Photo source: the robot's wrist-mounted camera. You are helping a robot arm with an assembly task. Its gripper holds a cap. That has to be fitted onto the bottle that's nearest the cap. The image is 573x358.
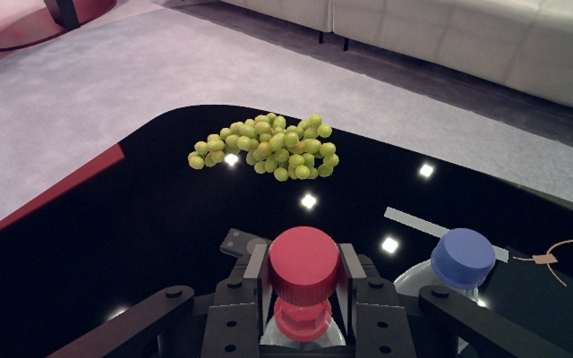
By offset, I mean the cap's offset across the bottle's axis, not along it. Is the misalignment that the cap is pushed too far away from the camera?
No
